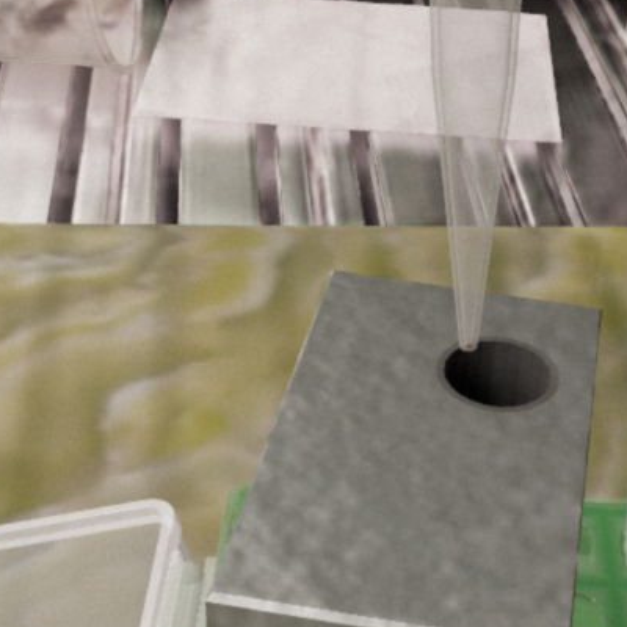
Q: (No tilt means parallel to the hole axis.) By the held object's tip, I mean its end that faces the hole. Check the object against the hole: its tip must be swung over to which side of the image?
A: Left
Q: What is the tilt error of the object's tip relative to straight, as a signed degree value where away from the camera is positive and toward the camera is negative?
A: +5°
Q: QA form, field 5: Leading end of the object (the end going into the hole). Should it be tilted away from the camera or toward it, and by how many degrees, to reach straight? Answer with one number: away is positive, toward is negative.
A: -5°
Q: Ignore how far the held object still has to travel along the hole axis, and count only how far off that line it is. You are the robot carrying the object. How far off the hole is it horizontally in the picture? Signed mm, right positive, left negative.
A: -3.8 mm
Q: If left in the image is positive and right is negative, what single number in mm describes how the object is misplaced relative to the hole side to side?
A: +3.8 mm
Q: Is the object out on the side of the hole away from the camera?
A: Yes
